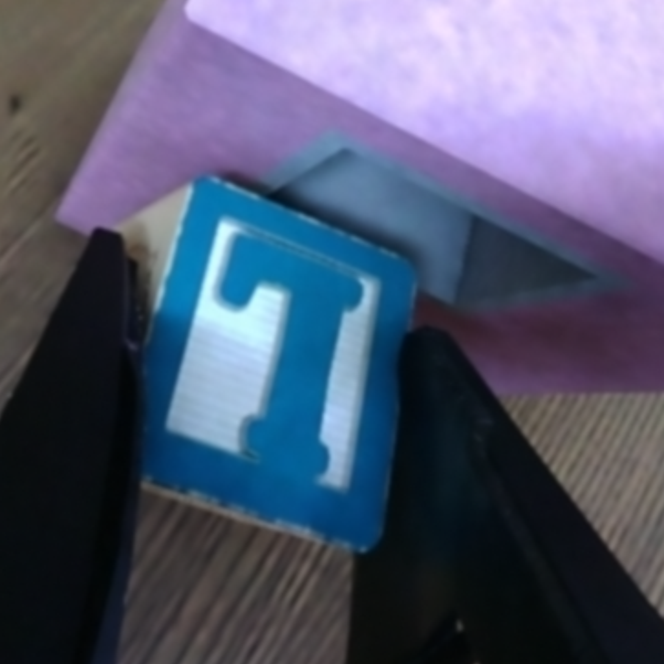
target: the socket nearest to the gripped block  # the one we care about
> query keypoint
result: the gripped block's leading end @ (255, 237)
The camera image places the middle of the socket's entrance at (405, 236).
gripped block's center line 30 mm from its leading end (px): (192, 498)
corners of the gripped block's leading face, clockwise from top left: (118, 216), (197, 168), (418, 261), (300, 289)
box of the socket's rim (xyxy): [252, 146, 600, 305]
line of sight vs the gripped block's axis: 74°
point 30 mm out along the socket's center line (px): (331, 507)
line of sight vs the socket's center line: 71°
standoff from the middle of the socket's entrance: 4.6 mm
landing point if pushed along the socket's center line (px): (268, 204)

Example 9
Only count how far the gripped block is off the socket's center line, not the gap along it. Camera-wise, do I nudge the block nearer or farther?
nearer

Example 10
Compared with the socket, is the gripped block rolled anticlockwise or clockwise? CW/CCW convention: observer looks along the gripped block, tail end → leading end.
clockwise

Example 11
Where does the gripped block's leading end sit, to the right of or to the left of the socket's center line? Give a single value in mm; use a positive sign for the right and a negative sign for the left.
-17.5

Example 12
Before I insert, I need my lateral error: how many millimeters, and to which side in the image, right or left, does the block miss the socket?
17.5 mm, left

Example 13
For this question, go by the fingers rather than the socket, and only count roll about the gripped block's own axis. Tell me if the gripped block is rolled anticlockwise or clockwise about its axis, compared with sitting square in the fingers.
clockwise

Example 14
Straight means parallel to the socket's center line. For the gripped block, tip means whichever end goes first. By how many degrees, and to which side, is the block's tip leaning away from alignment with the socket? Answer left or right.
7 degrees, left

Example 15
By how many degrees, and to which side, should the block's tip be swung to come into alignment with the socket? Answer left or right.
7 degrees, right

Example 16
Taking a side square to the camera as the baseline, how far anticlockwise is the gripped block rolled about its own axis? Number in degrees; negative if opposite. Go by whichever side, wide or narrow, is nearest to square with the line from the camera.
-22
